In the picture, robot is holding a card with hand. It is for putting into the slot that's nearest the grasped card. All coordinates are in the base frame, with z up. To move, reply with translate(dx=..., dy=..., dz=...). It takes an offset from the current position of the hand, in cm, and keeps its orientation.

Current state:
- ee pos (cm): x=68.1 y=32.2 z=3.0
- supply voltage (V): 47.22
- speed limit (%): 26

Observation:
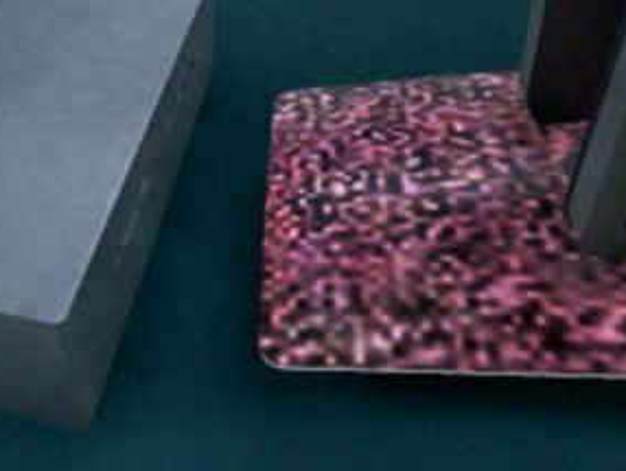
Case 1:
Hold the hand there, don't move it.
translate(dx=0.0, dy=0.0, dz=0.0)
